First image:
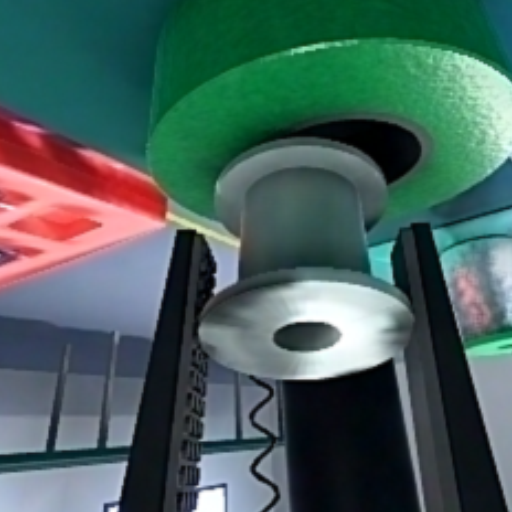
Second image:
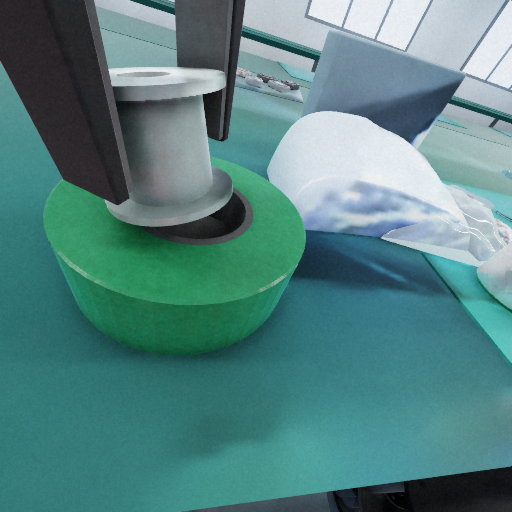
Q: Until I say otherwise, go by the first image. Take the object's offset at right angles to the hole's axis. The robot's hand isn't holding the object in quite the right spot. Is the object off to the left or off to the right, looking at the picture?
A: It's off to the left.

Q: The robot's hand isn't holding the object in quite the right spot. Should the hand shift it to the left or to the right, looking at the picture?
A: It should shift it to the right.

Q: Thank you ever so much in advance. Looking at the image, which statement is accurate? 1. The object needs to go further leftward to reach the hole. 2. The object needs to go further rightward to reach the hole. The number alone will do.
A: 2

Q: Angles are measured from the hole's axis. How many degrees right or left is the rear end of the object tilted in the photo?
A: 2.2° left.

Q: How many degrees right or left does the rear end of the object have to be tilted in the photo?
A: 2.2° right.

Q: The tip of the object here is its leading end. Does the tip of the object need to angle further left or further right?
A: Further left

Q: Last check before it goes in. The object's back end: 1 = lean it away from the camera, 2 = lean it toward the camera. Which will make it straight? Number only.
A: 1

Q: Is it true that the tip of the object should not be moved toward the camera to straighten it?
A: No

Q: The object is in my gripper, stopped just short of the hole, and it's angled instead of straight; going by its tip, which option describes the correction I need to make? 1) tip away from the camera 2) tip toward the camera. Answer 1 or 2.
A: 2

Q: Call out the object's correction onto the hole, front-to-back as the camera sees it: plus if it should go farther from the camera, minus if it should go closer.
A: +3.5 mm
